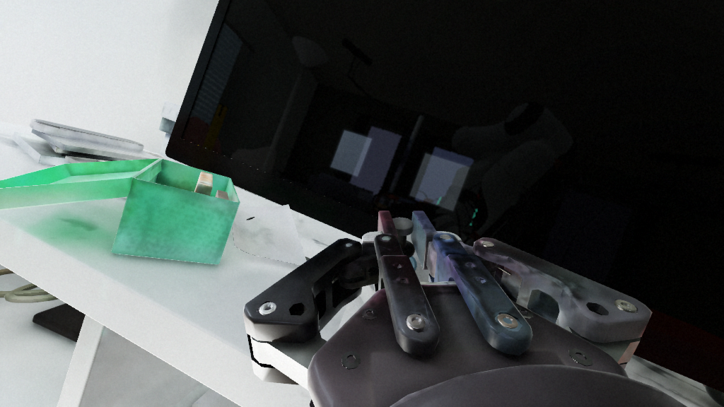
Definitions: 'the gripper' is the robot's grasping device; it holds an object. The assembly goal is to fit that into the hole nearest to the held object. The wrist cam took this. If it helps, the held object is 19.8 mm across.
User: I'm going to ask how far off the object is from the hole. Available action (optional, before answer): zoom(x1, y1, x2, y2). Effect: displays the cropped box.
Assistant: zoom(370, 210, 470, 310)
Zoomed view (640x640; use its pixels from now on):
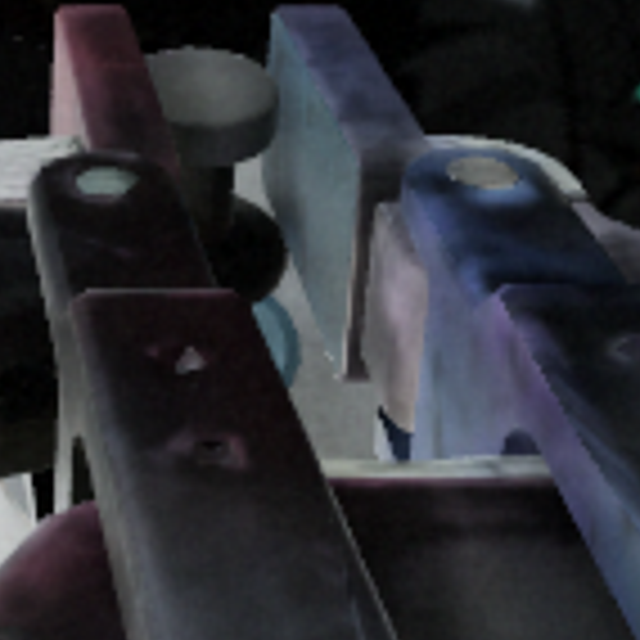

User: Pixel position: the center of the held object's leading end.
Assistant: (192,260)

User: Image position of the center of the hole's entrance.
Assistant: (190,341)

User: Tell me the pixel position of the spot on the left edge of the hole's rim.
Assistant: (97,334)

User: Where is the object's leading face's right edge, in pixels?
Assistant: (287,267)

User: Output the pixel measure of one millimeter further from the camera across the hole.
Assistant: 6.8

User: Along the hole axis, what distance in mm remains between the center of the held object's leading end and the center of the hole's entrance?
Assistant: 12.1 mm

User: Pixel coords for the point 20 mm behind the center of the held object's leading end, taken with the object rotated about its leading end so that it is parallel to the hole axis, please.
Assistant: (198,118)

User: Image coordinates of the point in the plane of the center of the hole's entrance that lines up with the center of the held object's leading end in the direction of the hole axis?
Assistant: (188,338)

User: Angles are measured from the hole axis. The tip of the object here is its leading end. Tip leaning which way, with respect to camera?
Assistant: Toward the camera.

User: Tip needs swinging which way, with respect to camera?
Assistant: Away from the camera.
